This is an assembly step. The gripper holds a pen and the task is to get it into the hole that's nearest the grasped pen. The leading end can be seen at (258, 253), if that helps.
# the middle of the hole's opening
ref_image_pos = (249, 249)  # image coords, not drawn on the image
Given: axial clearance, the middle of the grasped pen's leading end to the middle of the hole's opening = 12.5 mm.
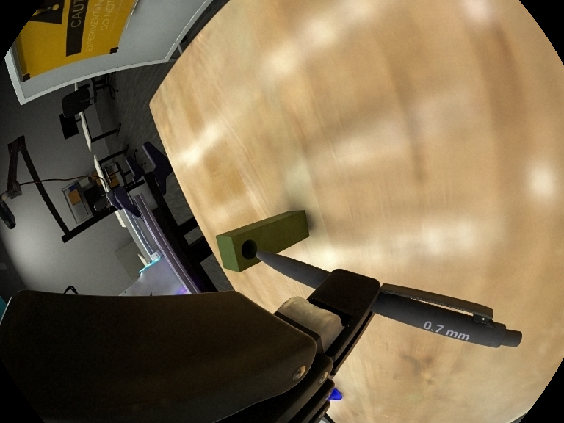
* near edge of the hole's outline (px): (241, 248)
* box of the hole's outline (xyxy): [241, 239, 257, 259]
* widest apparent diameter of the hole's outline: 20 px
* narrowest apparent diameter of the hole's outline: 16 px
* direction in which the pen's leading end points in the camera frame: [-0.72, -0.14, 0.68]
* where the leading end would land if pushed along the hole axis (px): (245, 251)
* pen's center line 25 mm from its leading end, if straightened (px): (290, 258)

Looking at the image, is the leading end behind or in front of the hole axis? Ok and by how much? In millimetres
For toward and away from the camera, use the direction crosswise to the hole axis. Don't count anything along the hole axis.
3 mm in front

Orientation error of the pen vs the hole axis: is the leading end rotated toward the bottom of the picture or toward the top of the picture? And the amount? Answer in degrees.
10.6° up

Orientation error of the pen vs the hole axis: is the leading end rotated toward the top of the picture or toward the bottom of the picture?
up
